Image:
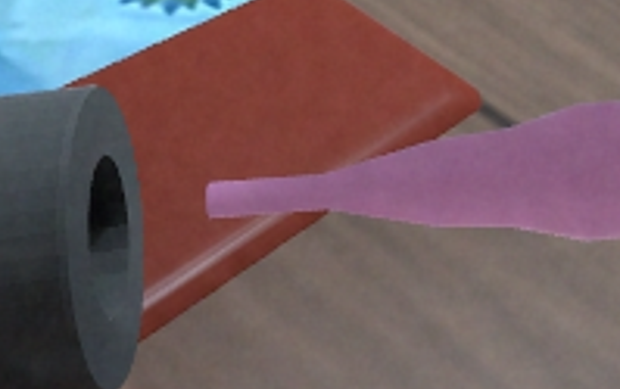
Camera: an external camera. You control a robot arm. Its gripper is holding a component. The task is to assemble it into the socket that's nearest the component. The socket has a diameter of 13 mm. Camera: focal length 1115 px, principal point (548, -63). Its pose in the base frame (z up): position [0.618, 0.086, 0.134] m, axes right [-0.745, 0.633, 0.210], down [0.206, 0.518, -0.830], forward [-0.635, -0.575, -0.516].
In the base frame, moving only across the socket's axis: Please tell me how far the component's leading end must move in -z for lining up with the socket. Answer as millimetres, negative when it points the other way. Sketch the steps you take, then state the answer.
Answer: Move down in the image ≈ 1.7 mm, along [0.23, 0.70, -0.68]
Move away from the camera ≈ 5.0 mm, along [-0.48, -0.52, -0.71]
z: 1.7 × -0.68 + 5.0 × -0.71 = -4.7 mm
Answer: 4.7
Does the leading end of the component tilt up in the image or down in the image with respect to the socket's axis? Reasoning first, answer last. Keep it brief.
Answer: Leading end at (209, 200)
30 mm back along its center line: (582, 171)
If it were straight, that would be at (578, 152)
The difference has a component of 18.8 px down in the image
At about 12.26 px/mm, that's 18.8 / 12.26 = 1.5 mm
Its tail end leans asin(1.5 / 30) = 3° that way, so its leading end points up in the image
Answer: Up
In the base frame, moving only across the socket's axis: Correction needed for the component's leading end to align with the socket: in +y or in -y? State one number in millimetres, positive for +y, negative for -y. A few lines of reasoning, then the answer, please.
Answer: Move down in the image ≈ 1.7 mm, along [0.23, 0.70, -0.68]
Move away from the camera ≈ 5.0 mm, along [-0.48, -0.52, -0.71]
y: 1.7 × 0.7 + 5.0 × -0.52 = -1.4 mm
Answer: -1.4
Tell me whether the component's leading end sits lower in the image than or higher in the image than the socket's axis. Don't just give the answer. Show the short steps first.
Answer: Leading end at (209, 200), socket at (110, 235)
Gap along the axis ≈ 8.9 mm
Pushed straight in, it lands at (92, 215)
Its miss has a component of 21.5 px up in the image
Scale that way ≈ 12.72 px/mm
Offset = 21.5 / 12.72 = 1.7 mm
Answer: Higher
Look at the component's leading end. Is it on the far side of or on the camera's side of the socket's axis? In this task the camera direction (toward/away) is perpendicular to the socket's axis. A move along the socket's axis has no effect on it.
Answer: Camera's side
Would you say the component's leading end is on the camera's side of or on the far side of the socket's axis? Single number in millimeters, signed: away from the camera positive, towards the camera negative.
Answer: -5.0
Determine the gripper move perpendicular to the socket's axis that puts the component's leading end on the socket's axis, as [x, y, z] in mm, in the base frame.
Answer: [-2.0, -1.4, -4.6]
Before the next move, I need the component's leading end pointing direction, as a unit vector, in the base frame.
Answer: [0.82, -0.54, -0.20]
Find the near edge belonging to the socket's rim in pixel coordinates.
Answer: (88, 238)
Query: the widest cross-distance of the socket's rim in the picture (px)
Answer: 162 px
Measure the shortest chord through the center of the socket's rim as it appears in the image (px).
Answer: 41 px
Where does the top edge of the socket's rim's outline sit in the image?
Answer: (106, 154)
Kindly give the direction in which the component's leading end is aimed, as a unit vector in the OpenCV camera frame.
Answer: [-0.99, 0.05, -0.11]
